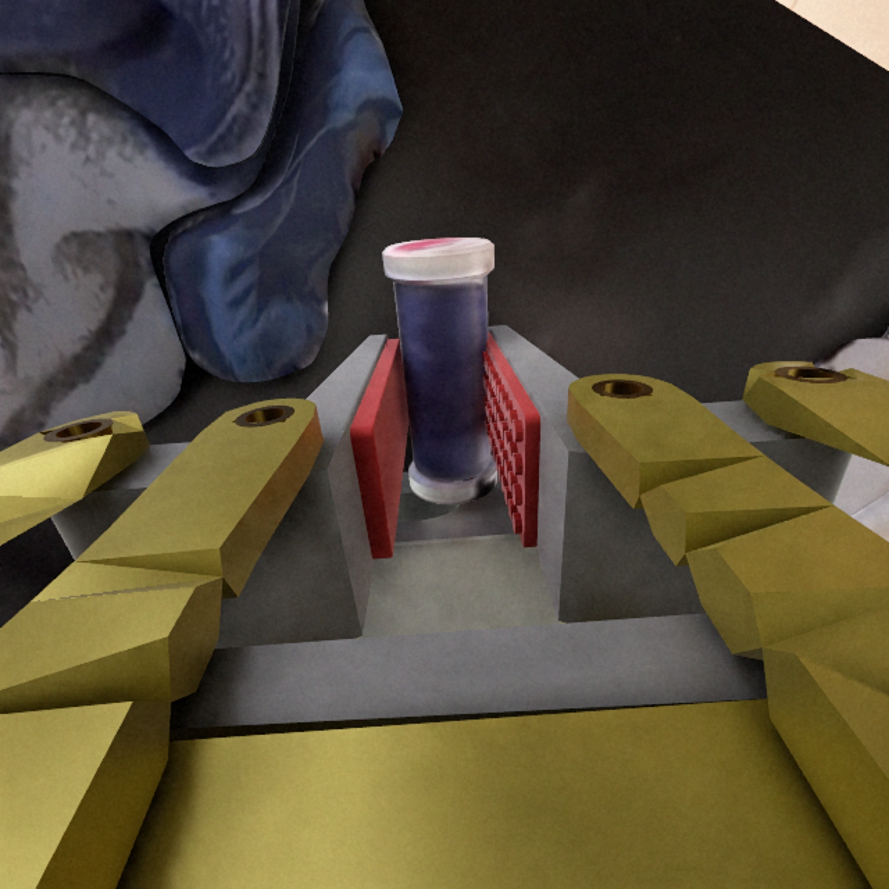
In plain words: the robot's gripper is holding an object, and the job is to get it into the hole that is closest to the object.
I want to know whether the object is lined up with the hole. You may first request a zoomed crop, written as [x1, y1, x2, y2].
[230, 200, 600, 570]
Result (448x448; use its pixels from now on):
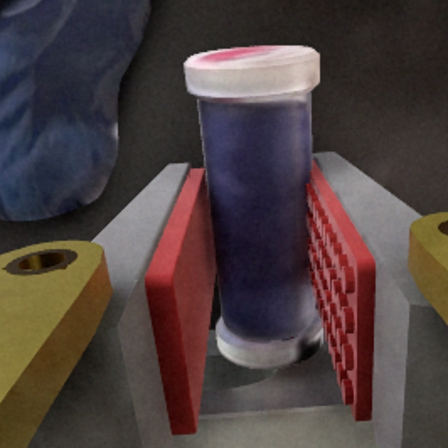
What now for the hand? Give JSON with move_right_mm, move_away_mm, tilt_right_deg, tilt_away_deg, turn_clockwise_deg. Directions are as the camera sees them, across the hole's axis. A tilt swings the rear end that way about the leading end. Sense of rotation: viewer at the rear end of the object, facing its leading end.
{"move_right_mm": -12.8, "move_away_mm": -4.3, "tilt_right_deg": 2, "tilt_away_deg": 23, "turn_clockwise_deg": 0}
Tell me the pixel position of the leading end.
(270, 341)
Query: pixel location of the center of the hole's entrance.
(212, 370)
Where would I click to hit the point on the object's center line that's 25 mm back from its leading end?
(264, 238)
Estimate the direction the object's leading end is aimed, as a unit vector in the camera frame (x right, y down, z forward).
[0.06, 0.85, 0.53]
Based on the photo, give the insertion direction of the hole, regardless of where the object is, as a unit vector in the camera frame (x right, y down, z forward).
[0.06, 0.99, 0.16]
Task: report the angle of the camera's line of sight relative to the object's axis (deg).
53
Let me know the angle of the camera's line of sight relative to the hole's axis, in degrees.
73
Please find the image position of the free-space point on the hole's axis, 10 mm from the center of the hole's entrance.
(209, 324)
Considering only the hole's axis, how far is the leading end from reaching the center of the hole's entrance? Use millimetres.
4 mm
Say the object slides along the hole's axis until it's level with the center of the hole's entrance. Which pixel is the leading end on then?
(271, 361)
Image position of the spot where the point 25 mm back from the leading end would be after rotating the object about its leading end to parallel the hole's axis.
(264, 226)
